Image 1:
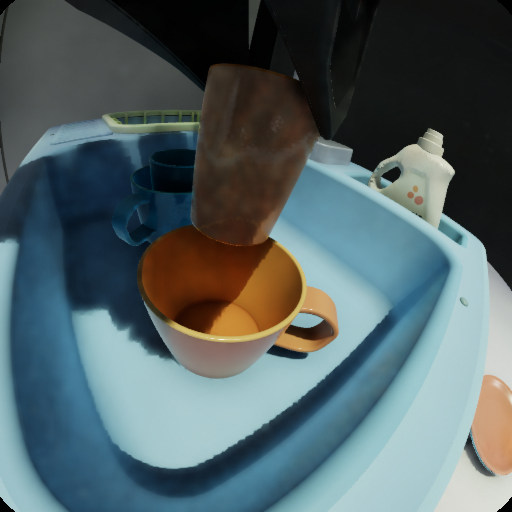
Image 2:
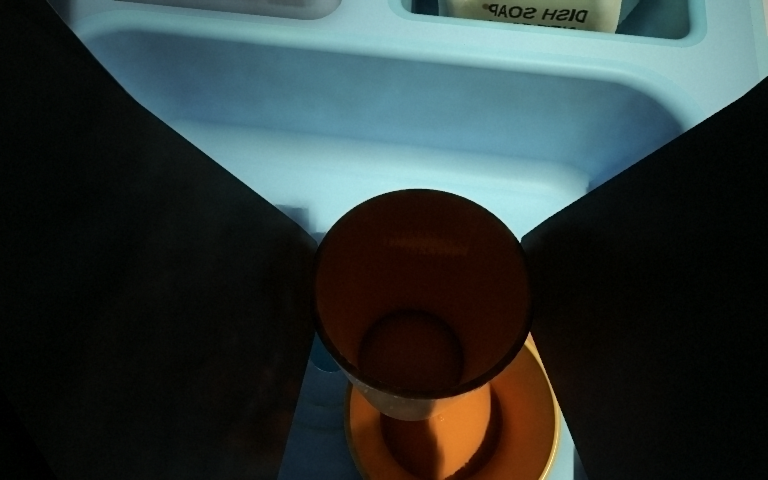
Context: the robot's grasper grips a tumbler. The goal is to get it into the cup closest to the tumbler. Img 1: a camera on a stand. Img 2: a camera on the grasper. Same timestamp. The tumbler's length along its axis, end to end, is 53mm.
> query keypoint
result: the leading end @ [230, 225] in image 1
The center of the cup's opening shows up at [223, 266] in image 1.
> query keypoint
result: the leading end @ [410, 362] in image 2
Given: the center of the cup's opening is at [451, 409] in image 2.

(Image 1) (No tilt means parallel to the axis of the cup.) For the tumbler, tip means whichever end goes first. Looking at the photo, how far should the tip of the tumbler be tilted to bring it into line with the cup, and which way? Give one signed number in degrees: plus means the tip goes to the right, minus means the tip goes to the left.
6°
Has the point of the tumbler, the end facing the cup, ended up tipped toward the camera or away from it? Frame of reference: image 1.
Toward the camera
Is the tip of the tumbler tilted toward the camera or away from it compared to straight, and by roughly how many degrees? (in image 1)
Toward the camera, 5°
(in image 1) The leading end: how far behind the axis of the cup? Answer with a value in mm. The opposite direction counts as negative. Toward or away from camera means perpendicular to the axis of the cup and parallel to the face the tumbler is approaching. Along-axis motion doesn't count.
+16.0
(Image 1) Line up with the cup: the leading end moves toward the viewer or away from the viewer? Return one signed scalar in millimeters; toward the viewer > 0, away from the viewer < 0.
+16.0
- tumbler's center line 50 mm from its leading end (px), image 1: [270, 91]
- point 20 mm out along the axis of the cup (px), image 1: [231, 214]
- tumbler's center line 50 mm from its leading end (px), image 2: [420, 288]
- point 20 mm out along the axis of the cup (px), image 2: [459, 404]
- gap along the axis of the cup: 7.0 mm
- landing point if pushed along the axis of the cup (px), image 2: [409, 365]
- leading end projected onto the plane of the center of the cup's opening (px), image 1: [227, 240]
